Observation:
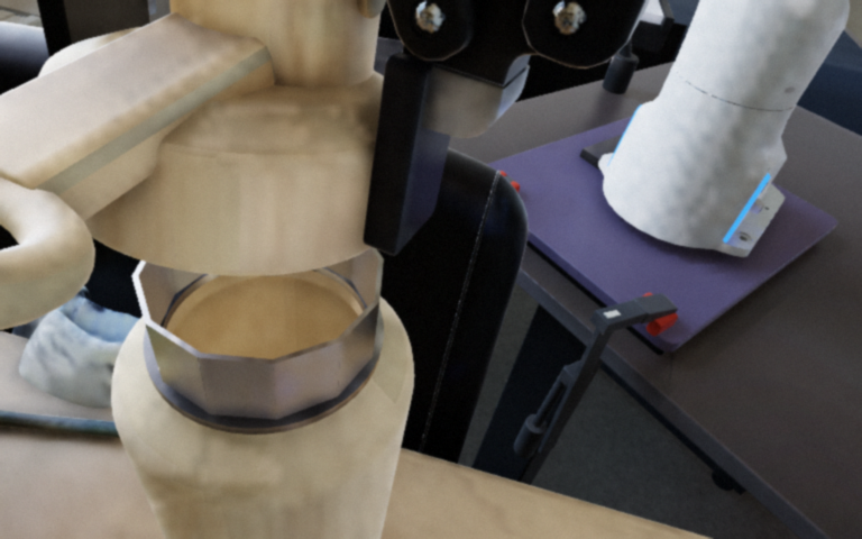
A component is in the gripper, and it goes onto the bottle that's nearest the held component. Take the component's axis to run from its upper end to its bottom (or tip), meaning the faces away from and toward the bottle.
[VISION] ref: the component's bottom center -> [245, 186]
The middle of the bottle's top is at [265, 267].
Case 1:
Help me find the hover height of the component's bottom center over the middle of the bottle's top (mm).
28.7 mm
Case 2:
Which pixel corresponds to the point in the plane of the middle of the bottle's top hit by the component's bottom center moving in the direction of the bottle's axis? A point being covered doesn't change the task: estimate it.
[254, 276]
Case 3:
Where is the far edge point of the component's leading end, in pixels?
[240, 125]
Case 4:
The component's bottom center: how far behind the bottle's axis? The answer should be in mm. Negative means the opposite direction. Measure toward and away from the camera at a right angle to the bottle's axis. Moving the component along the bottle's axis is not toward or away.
-3.2
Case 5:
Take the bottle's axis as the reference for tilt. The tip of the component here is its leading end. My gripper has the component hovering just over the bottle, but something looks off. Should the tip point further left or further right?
Further right.
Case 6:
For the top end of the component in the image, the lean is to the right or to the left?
right
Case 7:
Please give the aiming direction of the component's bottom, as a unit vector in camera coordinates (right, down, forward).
[-0.19, 0.81, 0.55]
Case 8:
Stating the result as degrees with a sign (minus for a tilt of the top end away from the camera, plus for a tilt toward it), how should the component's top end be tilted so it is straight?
+8°
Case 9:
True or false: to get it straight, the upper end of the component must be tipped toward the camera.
True
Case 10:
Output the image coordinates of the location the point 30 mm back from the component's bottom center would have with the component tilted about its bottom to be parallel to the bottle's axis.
[233, 55]
